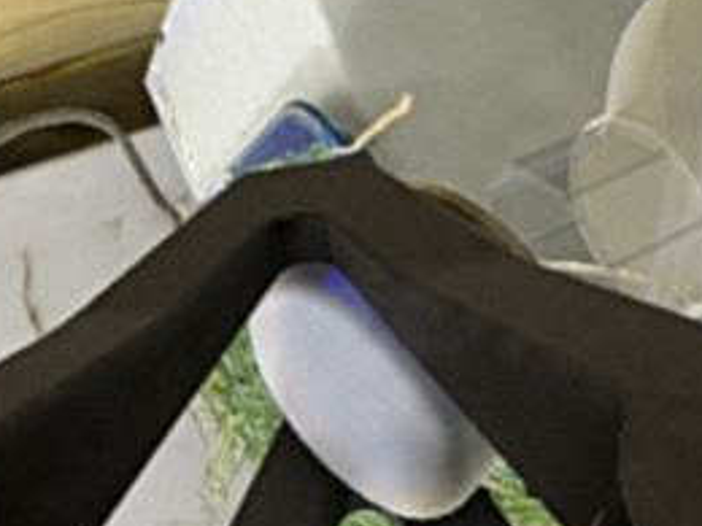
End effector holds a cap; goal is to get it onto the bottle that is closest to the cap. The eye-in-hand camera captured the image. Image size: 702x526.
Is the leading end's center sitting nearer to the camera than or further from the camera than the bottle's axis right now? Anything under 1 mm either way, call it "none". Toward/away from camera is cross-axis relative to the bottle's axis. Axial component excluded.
none
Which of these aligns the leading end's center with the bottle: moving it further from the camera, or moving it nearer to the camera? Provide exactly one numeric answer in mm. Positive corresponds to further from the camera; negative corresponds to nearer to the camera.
0.1
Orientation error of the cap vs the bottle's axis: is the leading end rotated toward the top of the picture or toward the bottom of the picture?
up
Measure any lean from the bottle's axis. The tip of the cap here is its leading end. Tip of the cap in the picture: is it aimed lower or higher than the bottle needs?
higher
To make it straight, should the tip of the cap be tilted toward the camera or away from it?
The tip should be tilted 14° toward the camera.
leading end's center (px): [454, 309]
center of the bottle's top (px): [544, 264]
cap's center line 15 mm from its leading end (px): [364, 388]
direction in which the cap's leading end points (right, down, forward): [0.66, -0.48, 0.58]
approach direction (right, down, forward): [0.86, -0.37, 0.35]
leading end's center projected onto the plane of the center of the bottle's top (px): [545, 266]
